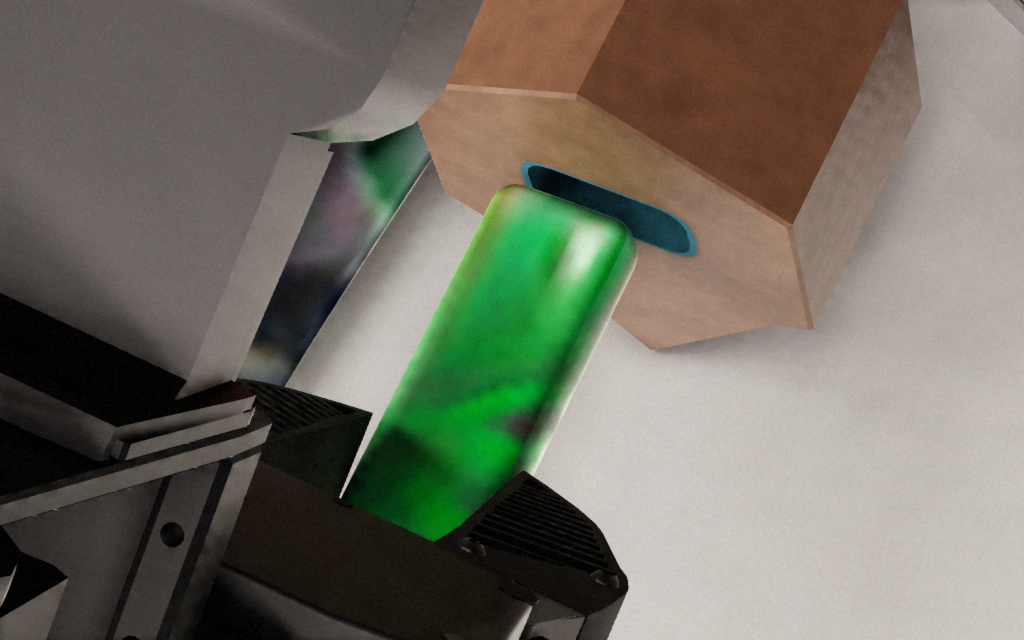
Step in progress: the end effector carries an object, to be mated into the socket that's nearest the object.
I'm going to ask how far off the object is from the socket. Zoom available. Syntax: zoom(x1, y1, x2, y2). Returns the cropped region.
zoom(320, 50, 880, 610)
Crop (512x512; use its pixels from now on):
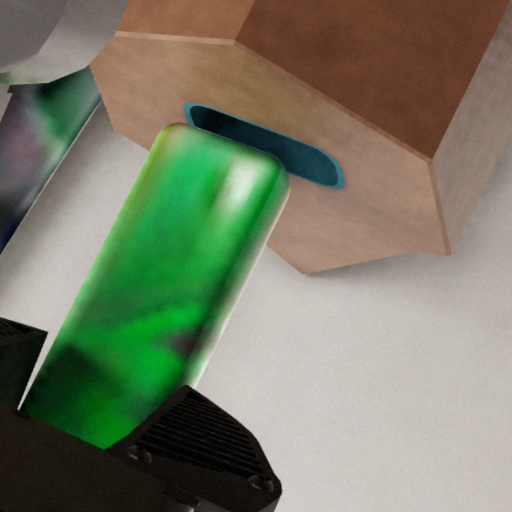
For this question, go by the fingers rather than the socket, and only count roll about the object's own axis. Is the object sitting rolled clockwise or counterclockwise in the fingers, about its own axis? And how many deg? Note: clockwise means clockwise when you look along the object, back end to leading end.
counterclockwise, 10°
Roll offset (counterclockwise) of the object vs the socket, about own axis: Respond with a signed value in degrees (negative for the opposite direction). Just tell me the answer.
+2
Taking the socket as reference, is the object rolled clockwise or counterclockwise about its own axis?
counterclockwise
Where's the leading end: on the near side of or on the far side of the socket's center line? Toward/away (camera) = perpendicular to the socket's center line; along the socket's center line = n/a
far side
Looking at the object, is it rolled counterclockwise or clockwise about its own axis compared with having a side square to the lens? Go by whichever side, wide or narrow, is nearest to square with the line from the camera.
counterclockwise
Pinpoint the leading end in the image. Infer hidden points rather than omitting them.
[233, 146]
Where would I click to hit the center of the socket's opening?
[264, 145]
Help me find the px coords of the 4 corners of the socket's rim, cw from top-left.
[185, 99], [332, 154], [342, 191], [198, 137]
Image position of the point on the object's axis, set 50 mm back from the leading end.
[95, 413]
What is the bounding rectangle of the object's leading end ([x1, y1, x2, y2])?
[173, 116, 293, 176]
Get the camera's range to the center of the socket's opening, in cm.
58.9 cm
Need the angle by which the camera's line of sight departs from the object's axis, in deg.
70°
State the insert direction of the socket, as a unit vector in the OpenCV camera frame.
[0.43, -0.85, 0.31]
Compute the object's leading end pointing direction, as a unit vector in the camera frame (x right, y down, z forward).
[0.44, -0.85, 0.31]
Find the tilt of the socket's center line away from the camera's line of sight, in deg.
70°
